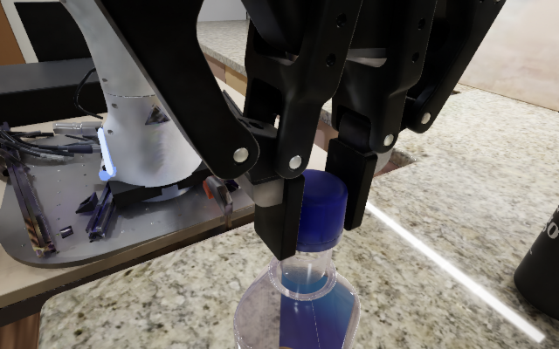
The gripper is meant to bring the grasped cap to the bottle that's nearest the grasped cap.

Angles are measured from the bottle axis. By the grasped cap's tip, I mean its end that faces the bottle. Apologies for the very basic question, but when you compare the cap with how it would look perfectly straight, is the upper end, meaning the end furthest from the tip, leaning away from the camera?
Yes
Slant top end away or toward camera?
toward
